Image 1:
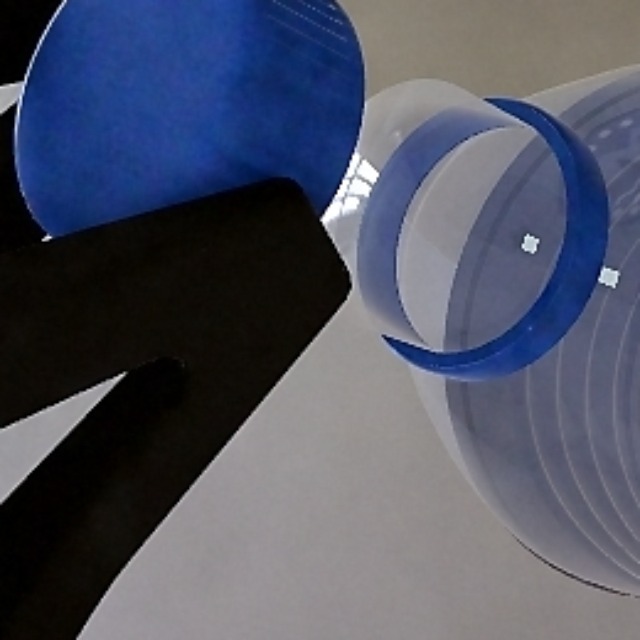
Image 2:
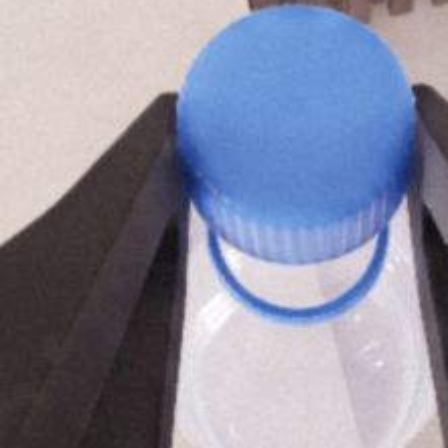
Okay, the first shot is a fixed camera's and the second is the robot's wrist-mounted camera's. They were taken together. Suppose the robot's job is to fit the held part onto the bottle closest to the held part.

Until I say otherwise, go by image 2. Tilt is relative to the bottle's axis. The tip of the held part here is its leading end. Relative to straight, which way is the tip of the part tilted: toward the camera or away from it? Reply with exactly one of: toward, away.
toward
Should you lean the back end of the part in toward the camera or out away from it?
toward
